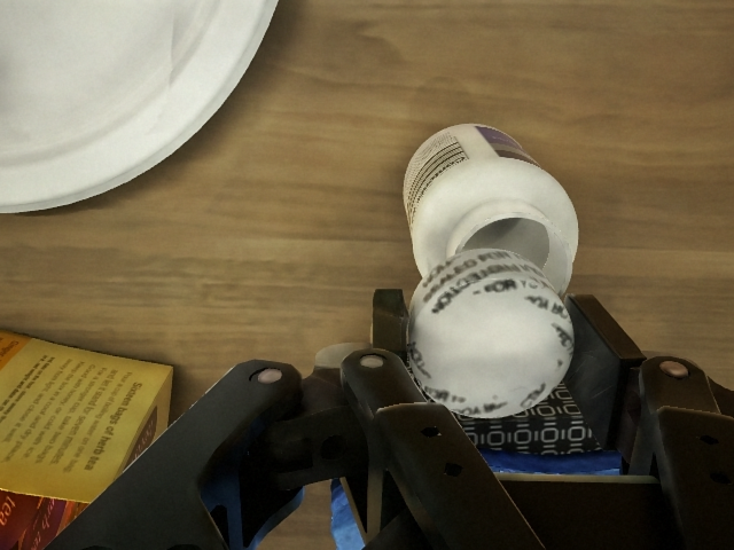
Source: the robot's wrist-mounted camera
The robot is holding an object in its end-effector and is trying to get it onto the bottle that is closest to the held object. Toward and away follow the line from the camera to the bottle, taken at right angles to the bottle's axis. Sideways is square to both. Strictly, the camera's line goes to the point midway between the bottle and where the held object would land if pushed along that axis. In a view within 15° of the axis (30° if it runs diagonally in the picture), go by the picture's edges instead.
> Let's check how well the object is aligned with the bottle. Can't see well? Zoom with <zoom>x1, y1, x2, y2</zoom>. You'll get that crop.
<zoom>320, 70, 660, 410</zoom>
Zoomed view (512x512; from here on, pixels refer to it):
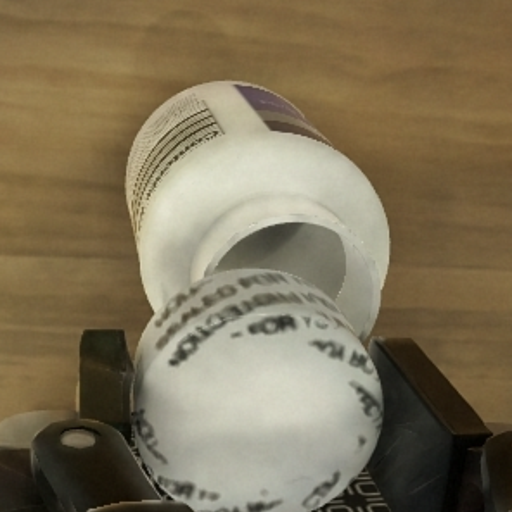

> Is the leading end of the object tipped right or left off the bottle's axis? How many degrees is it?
1° right

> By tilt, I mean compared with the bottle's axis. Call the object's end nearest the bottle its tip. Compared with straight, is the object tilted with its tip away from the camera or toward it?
It's tilted with its tip toward the camera.

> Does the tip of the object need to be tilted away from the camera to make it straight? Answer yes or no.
yes

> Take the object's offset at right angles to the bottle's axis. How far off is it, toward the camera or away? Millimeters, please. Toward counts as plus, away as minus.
-6.8 mm

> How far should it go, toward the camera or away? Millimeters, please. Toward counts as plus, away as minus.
+6.8 mm
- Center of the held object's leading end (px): [245, 369]
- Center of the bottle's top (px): [288, 302]
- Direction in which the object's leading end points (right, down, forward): [0.00, -0.43, 0.90]
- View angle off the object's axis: 31°
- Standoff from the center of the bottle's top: 3.0 mm
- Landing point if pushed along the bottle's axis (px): [242, 361]
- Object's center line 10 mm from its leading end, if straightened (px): [255, 396]
